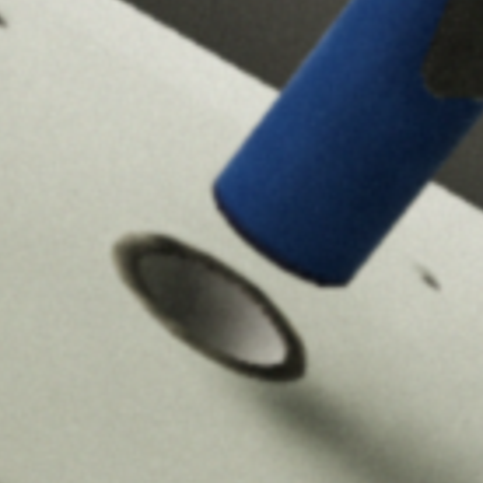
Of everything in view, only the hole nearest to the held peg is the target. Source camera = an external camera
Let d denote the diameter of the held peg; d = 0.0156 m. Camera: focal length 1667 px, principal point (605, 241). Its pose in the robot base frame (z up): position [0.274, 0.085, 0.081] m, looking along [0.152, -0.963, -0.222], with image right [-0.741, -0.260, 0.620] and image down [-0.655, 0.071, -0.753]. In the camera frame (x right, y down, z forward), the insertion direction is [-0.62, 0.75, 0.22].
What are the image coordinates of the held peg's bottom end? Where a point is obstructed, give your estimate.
(279, 235)
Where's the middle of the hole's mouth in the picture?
(215, 305)
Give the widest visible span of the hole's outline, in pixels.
176
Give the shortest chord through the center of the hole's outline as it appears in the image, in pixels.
68
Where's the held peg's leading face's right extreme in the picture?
(347, 285)
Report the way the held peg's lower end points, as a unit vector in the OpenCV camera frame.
[-0.62, 0.75, 0.22]
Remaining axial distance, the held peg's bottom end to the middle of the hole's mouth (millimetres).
12.3 mm
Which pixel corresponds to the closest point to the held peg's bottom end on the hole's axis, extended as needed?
(287, 211)
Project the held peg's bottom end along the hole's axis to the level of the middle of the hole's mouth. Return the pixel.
(205, 332)
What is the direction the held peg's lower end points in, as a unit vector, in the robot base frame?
[0.01, 0.00, -1.00]
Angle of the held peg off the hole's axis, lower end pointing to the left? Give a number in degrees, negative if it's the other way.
0
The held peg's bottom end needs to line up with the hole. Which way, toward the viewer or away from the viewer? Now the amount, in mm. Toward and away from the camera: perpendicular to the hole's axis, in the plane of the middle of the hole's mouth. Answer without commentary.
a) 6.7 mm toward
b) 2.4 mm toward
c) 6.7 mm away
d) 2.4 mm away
c
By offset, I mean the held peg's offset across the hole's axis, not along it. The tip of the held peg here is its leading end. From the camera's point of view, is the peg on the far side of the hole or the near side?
The near side
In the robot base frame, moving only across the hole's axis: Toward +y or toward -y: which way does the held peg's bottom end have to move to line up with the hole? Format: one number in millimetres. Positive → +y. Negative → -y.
-6.1
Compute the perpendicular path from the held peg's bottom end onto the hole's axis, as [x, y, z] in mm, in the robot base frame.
[2.9, -6.1, 0.0]
